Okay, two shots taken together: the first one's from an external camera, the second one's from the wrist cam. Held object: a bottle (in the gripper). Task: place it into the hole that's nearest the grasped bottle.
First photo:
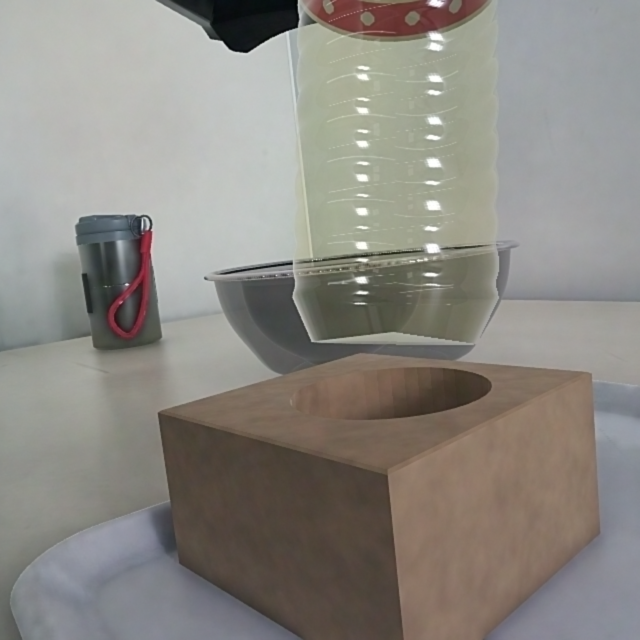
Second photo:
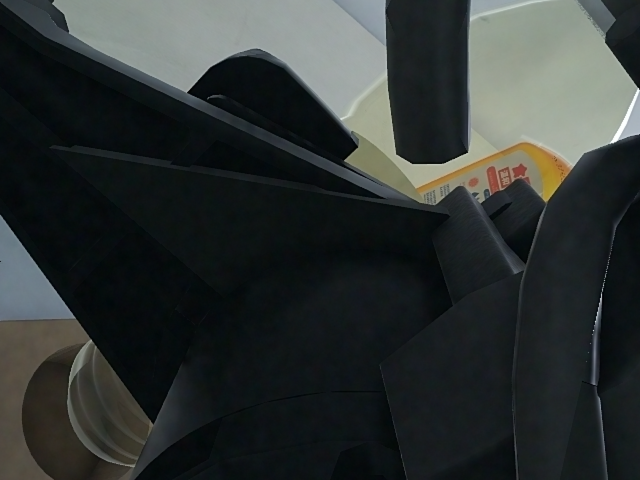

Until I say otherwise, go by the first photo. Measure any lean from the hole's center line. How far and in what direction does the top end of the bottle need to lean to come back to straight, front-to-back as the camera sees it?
11° toward the camera
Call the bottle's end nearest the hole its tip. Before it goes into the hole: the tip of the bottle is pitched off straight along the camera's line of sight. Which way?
Toward the lens
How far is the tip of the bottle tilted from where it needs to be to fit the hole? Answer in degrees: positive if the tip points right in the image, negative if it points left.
-6°
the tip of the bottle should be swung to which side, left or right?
right
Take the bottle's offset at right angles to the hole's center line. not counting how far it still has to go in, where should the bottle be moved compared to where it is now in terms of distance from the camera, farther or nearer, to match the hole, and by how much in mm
farther, 4 mm
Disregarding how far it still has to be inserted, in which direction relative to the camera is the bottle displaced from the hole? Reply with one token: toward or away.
toward
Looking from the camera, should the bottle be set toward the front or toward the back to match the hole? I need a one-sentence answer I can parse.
It should be set toward the back.
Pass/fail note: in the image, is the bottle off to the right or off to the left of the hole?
Off to the right
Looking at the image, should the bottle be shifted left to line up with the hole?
Yes
